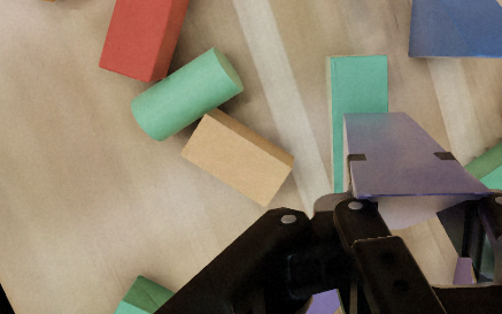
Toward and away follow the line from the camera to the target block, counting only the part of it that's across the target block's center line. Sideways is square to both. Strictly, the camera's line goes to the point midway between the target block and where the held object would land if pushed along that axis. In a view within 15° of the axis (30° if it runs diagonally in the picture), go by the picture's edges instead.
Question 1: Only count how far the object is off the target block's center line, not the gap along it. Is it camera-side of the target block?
Yes.

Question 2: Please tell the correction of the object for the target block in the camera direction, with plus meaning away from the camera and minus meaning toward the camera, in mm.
+2.2 mm

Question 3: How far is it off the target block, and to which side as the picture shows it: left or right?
6.9 mm to the right
